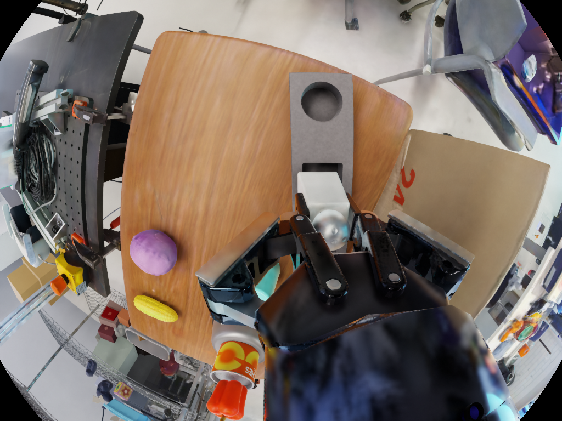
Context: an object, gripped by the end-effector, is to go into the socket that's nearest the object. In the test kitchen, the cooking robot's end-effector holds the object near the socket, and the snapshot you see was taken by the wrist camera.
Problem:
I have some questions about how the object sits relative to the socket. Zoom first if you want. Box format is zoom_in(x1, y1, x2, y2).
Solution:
zoom_in(270, 150, 390, 270)
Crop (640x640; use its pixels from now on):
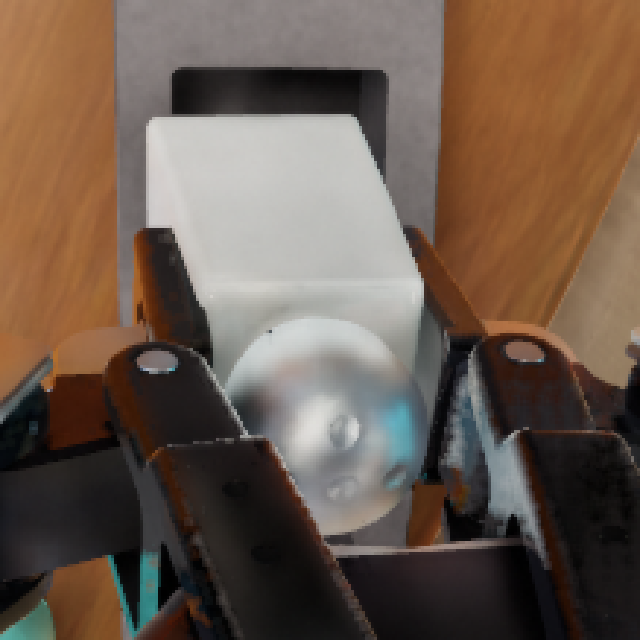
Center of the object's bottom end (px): [250, 211]
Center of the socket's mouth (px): [279, 174]
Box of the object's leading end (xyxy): [146, 112, 357, 305]
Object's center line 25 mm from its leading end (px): [272, 276]
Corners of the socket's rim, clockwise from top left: [171, 68], [388, 69], [379, 277], [172, 277]
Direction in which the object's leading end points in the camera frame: [0.01, -0.48, 0.88]

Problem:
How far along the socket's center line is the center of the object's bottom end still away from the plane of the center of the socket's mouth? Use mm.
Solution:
Unclear from nearly end-on: probably 0 to 17 mm. A side view would help.
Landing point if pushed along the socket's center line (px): [248, 205]

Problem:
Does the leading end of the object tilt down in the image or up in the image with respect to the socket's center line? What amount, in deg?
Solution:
9° up

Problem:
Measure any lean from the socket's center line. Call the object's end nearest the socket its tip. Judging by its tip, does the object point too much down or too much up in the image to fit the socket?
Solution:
up

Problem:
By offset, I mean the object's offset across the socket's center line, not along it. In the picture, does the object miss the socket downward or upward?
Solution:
It misses downward in the picture.

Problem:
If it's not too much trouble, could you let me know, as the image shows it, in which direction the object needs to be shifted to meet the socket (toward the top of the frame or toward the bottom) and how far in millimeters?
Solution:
Toward the top of the frame, 6 mm

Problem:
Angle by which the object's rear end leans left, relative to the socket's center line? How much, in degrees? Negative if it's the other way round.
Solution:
-4
